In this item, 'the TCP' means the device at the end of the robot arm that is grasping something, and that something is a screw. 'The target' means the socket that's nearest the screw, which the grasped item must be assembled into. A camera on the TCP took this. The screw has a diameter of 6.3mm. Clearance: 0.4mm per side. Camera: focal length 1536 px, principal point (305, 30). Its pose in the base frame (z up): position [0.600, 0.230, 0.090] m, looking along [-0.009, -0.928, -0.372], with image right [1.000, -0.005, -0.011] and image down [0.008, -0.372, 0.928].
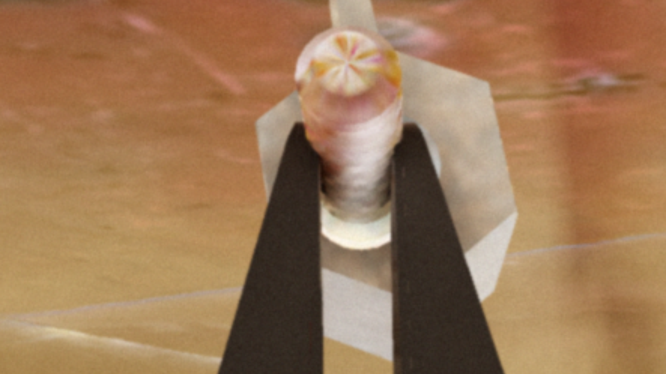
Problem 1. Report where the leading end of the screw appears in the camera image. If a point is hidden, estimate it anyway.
(361, 203)
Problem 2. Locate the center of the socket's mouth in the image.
(384, 165)
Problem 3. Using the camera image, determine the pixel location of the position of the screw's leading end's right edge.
(414, 202)
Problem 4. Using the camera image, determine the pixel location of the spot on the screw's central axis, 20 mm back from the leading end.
(349, 89)
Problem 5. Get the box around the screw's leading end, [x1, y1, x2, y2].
[309, 153, 414, 254]
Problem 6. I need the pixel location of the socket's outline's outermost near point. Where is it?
(385, 220)
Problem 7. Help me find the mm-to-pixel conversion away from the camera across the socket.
15.3
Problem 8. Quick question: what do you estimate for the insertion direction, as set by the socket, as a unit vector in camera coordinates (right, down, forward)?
[0.05, 0.37, 0.93]
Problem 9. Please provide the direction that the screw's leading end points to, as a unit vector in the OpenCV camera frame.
[0.06, 0.38, 0.92]
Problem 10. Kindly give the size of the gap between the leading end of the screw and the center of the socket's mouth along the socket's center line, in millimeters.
2.3 mm
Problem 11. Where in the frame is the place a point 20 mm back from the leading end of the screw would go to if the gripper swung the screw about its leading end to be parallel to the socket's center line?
(356, 93)
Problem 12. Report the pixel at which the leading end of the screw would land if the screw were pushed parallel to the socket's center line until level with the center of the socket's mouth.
(362, 212)
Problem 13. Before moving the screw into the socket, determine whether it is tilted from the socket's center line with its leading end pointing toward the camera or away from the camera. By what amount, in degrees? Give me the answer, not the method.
toward, 1°
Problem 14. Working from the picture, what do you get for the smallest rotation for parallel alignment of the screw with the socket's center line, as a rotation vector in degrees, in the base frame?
[1, 0, -1]
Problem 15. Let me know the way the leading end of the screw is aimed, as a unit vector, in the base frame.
[0.06, -1.00, 0.01]
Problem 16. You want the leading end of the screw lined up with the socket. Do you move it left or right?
right
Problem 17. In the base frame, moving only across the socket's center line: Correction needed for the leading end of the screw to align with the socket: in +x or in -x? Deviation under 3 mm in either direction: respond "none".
none
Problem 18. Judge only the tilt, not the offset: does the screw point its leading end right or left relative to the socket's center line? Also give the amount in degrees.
right, 1°
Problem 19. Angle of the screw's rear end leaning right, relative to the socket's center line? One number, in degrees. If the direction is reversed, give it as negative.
-1
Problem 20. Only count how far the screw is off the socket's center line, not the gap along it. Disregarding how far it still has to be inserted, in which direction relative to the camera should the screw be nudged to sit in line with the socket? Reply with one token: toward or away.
away
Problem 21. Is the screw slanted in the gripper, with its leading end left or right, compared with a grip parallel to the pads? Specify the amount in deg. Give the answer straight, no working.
right, 2°
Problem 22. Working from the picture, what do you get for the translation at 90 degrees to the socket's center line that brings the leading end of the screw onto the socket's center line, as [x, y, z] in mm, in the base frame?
[1.4, 0.1, -3.1]
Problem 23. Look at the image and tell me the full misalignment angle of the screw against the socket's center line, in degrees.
1°
